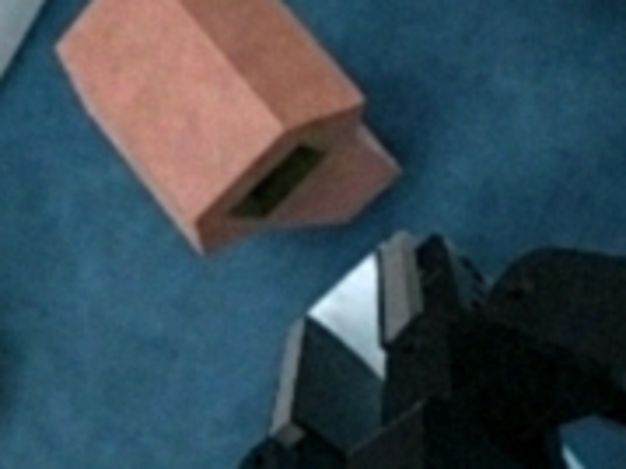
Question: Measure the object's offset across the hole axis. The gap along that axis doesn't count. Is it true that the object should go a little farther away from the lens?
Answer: No
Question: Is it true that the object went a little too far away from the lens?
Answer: Yes
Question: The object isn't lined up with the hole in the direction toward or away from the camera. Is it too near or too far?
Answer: Too far
